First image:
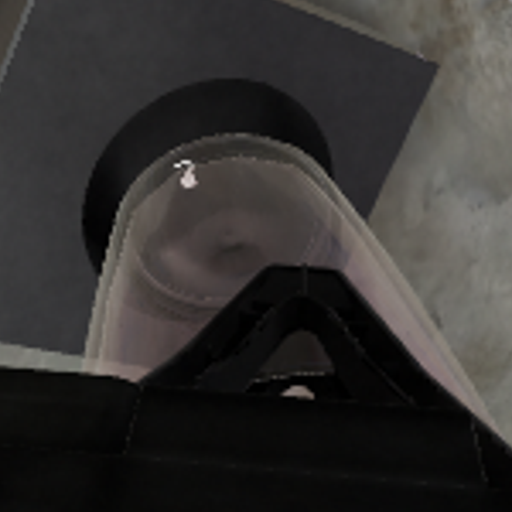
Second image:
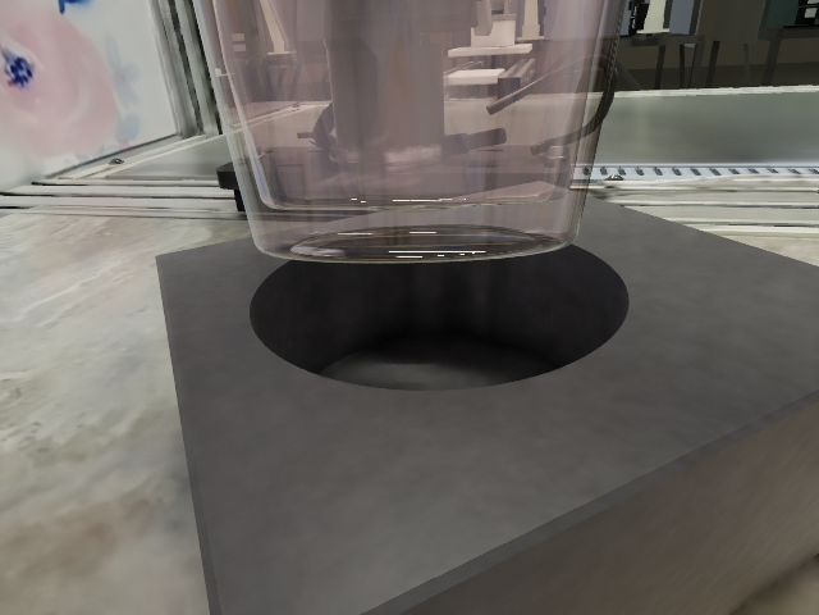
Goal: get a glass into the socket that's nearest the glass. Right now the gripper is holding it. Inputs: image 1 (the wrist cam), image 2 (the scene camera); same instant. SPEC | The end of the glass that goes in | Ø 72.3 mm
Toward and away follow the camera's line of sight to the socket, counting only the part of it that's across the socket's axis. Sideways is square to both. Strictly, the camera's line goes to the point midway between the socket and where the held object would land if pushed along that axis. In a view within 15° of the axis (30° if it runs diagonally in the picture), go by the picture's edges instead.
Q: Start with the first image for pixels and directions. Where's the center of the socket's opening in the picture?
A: (213, 204)

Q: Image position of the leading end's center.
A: (227, 227)

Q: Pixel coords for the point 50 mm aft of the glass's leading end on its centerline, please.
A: (257, 367)

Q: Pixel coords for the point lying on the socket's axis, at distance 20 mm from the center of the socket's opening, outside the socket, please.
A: (240, 238)

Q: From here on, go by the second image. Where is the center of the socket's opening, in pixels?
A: (434, 282)

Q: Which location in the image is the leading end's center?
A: (415, 245)

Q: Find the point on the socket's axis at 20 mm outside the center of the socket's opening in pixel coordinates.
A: (431, 184)

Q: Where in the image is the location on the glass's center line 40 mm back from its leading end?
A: (410, 28)

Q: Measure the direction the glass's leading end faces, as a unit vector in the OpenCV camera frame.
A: [0.03, 0.98, 0.20]

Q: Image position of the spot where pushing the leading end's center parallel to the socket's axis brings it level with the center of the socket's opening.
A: (417, 280)

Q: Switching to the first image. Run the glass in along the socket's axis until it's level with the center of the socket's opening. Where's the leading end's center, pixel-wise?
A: (218, 215)

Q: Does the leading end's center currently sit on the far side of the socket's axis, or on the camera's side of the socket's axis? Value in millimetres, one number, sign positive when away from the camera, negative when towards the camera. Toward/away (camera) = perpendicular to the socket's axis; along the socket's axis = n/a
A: 3.7

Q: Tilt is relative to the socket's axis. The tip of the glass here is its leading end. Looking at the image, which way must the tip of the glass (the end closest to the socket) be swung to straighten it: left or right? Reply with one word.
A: left
